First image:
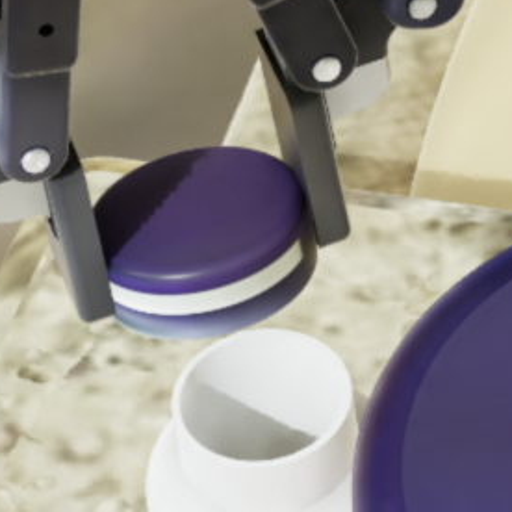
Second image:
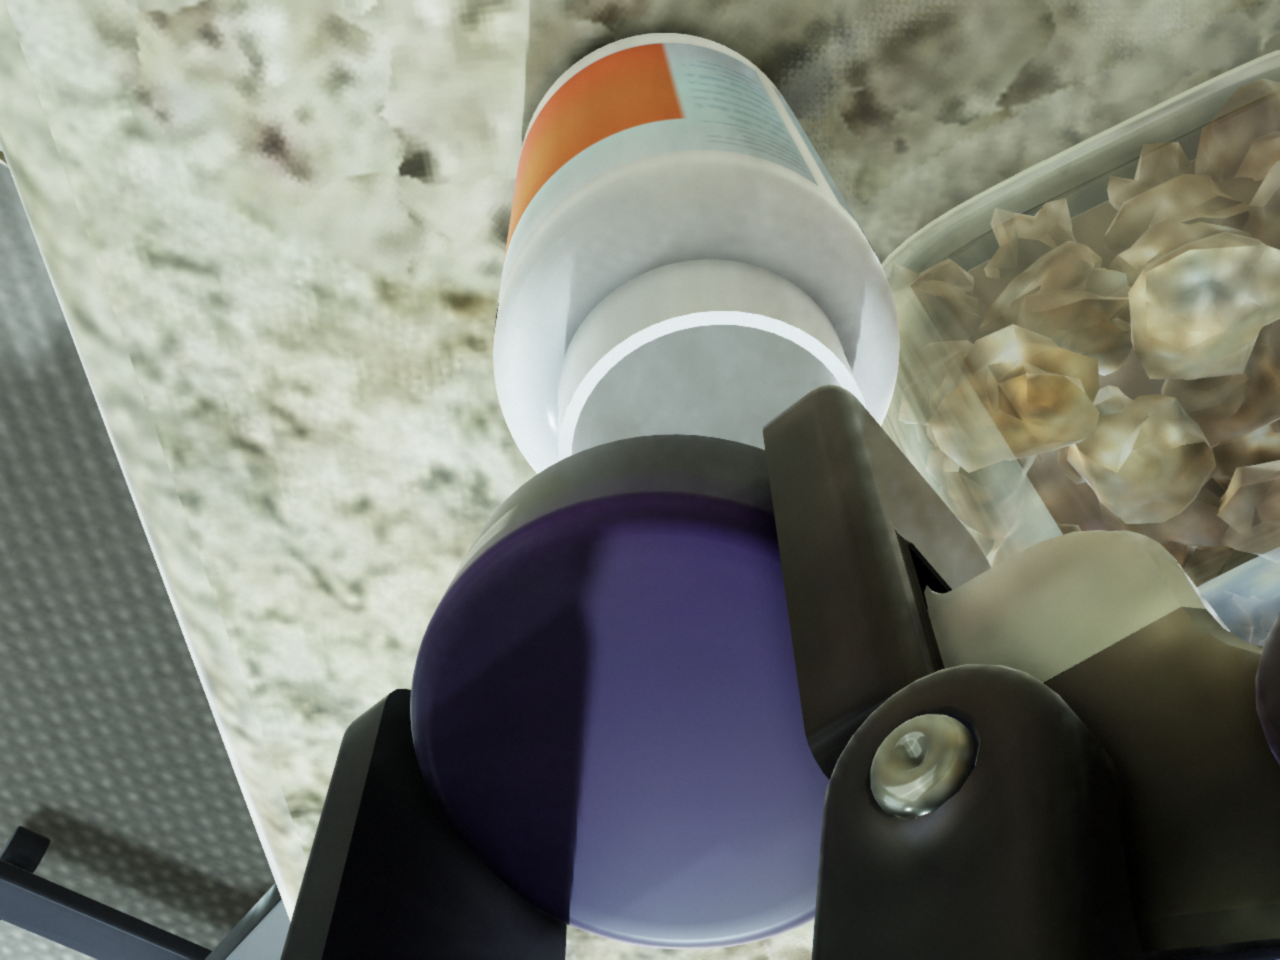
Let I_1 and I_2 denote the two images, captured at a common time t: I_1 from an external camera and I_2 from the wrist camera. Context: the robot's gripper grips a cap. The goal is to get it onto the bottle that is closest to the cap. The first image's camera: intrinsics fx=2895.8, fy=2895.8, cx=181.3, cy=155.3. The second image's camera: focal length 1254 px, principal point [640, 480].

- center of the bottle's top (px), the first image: [261, 396]
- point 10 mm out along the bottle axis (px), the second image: [723, 505]
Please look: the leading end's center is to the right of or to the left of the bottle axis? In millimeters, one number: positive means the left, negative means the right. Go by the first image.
+5.3
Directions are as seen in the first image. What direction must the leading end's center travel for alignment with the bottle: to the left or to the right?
right
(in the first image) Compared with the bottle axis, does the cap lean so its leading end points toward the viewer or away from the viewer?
toward
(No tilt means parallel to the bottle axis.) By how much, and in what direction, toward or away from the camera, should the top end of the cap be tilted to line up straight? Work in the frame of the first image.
11° toward the camera
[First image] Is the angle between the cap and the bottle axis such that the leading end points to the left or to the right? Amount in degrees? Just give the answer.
right, 3°
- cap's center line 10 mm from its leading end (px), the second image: [671, 714]
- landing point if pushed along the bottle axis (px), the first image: [231, 391]
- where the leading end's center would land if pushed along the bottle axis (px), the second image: [659, 462]
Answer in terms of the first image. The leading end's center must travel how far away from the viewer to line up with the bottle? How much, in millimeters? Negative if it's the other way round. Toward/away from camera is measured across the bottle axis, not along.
-2.6
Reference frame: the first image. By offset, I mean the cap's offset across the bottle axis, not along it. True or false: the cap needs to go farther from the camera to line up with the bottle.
False
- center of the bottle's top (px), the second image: [714, 457]
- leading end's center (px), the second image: [681, 651]
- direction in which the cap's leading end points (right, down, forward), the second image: [0.10, -0.37, 0.92]
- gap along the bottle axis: 32.9 mm
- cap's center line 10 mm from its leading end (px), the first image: [198, 228]
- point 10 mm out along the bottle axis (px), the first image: [254, 361]
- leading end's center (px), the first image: [209, 272]
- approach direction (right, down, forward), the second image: [-0.04, -0.50, 0.86]
